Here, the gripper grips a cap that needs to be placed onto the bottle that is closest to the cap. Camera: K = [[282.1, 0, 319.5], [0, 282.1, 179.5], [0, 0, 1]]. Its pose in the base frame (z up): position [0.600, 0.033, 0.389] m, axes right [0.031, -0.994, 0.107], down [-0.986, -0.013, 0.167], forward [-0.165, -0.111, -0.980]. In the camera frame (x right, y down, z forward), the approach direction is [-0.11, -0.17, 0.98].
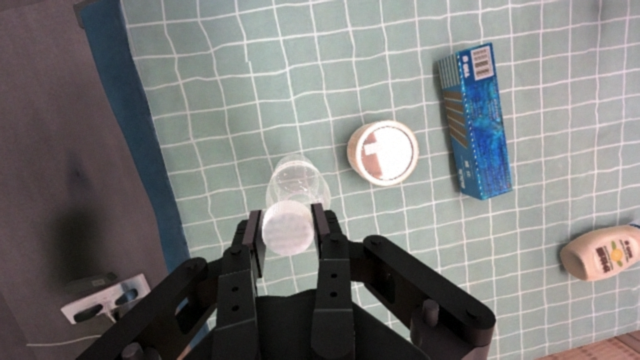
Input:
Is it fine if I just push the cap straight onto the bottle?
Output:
Not yet. Tilt the cap's tail end 12° closer to the camera, pivoting on its leading end. Shift the cap 8.6 mm right and 6.5 mm farther from the camera. Then slide it straight on.

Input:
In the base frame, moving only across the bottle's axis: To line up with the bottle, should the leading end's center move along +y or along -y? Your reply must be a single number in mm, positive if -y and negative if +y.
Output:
9.2

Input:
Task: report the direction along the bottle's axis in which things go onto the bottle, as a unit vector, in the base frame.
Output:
[0.00, 0.00, -1.00]

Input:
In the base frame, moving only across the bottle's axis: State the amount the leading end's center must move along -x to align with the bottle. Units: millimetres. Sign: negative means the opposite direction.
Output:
5.8
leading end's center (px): (288, 222)
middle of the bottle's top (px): (300, 215)
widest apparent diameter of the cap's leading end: 50 px
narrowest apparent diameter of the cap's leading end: 43 px

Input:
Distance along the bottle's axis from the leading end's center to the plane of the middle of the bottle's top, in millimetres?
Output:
Unclear at this size: about 16 to 38 mm. A closer look would help.
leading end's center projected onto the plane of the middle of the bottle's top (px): (288, 207)
